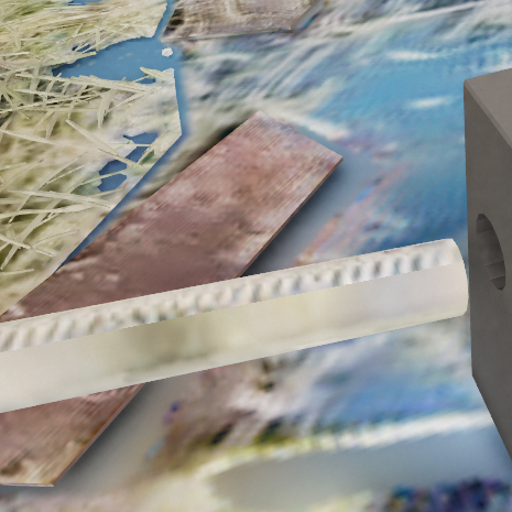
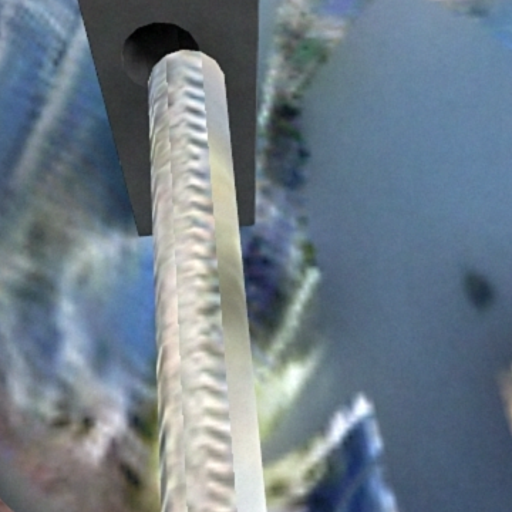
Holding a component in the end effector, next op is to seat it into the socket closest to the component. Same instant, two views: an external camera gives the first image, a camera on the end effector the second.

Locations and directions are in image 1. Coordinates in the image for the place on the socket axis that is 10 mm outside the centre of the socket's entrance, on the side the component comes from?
x=451, y=262
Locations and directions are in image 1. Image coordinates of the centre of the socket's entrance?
x=490, y=252
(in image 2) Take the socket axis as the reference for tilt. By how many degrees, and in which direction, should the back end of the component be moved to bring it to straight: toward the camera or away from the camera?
6°, away from the camera
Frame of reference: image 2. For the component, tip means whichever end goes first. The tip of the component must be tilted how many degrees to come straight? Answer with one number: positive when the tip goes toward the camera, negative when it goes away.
+6°
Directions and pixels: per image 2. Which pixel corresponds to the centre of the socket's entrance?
x=160, y=57
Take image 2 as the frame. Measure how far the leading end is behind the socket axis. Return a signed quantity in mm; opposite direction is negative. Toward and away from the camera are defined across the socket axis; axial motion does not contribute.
-1.8
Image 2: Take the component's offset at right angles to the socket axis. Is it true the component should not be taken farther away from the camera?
No
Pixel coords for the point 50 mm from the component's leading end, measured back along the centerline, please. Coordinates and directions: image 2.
x=197, y=255
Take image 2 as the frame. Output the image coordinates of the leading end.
x=186, y=85
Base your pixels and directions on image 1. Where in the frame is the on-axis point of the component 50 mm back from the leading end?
x=240, y=319
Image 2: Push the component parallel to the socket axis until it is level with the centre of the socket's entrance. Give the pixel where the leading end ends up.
x=184, y=49
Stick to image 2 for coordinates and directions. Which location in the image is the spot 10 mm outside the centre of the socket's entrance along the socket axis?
x=161, y=90
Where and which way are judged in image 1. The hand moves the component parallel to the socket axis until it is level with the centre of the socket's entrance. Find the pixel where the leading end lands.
x=500, y=264
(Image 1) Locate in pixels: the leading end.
x=456, y=276
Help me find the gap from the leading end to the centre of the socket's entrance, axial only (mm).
10.8 mm
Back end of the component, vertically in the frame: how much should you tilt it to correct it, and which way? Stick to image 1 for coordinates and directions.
4°, down
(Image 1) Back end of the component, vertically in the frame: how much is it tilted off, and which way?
4°, up
